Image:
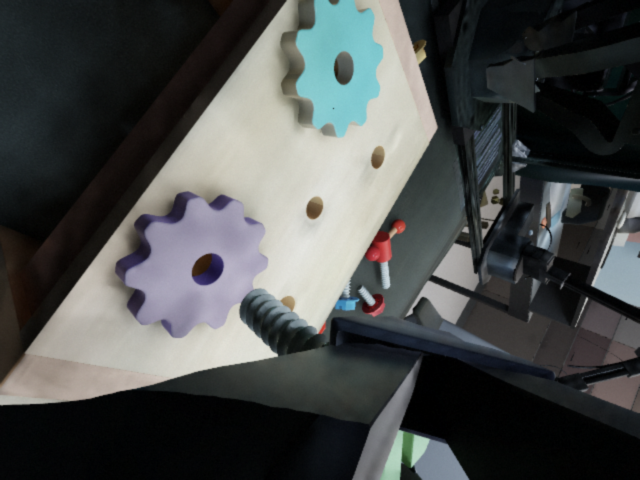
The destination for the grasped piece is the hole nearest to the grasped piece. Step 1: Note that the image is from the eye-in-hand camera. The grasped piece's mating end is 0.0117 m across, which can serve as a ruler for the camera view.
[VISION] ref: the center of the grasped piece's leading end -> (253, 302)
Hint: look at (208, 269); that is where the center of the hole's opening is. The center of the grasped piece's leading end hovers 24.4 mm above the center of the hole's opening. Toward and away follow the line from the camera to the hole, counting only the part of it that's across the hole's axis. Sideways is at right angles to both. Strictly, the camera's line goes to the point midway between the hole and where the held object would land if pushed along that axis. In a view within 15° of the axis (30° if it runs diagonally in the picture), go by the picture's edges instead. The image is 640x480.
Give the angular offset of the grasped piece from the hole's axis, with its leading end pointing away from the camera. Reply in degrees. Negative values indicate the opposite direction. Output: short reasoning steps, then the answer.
If it were straight, the grasped piece would be seen about 46° from end-on
It's seen about 42° from end-on
Its rear end leans 46 - 42 = 4° toward the camera, so its leading end points away from the camera
Final answer: 4
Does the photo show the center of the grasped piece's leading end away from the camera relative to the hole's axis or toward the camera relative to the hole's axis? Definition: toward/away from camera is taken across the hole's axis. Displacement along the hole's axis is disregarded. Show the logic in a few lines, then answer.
Leading end at (253, 302), hole at (208, 269)
Gap along the axis ≈ 24.4 mm
Pushed straight in, it lands at (214, 273)
Its miss has a component of 7.2 px away from the camera
Scale that way ≈ 2.28 px/mm
Offset = 7.2 / 2.28 = 3.2 mm
Final answer: away
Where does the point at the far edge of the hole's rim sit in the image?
(219, 277)
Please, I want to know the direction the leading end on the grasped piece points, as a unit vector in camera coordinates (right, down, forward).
[-0.65, -0.30, 0.70]
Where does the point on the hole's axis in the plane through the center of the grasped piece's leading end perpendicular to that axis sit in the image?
(247, 298)
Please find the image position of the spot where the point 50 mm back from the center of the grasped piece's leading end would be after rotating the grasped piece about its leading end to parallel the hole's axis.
(387, 401)
